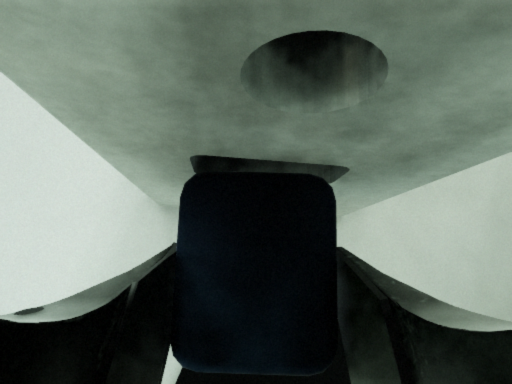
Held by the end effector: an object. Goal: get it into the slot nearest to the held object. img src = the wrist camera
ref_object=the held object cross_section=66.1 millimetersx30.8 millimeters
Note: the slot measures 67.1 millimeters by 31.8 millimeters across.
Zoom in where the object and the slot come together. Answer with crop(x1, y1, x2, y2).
crop(110, 94, 400, 384)
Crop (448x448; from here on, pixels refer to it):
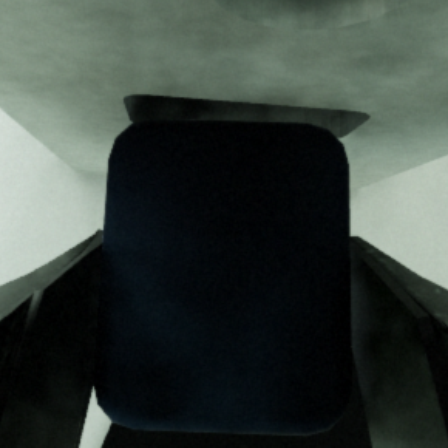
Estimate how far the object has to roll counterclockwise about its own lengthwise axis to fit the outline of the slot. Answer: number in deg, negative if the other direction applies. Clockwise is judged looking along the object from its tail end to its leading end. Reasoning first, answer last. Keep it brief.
Across its leading end, its midline runs from (140, 125) to (319, 130)
Matched to the slot, that would run from (138, 123) to (317, 132)
So it's rolled about 6° counterclockwise
=> -6
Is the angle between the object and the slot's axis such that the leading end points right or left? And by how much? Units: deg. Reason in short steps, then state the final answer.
Leading end at (229, 127)
50 mm back along its center line: (224, 302)
If it were straight, that would be at (220, 303)
The difference has a component of 3.5 px right
At about 3.61 px/mm, that's 3.5 / 3.61 = 1.0 mm
Its tail end leans asin(1.0 / 50) = 1° that way, so its leading end points left
=> 1 degree left
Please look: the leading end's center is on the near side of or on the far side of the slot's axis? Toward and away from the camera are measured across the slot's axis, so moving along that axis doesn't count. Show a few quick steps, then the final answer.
Leading end at (229, 127), slot at (243, 119)
Gap along the axis ≈ 1.6 mm
Pushed straight in, it lands at (230, 122)
Its miss has a component of 3.5 px to the far side
Scale that way ≈ 0.94 px/mm
Offset = 3.5 / 0.94 = 3.7 mm
=> Far side
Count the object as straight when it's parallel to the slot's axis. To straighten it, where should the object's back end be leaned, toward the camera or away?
It should be leaned toward the camera.
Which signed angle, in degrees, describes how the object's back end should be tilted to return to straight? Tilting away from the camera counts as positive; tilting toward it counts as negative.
-3°
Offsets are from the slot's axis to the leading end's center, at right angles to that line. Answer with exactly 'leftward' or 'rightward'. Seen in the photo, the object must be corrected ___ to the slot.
rightward
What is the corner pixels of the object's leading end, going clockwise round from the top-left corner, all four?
(131, 114), (328, 120), (312, 138), (147, 134)
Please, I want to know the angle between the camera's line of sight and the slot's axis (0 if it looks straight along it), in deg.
74
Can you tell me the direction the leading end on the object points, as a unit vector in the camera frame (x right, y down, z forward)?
[0.03, -0.99, 0.17]
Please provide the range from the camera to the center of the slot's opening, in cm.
14.4 cm
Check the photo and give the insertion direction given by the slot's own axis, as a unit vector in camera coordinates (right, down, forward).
[0.05, -0.98, 0.21]
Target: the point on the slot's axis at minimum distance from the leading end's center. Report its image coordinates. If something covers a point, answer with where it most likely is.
(243, 125)
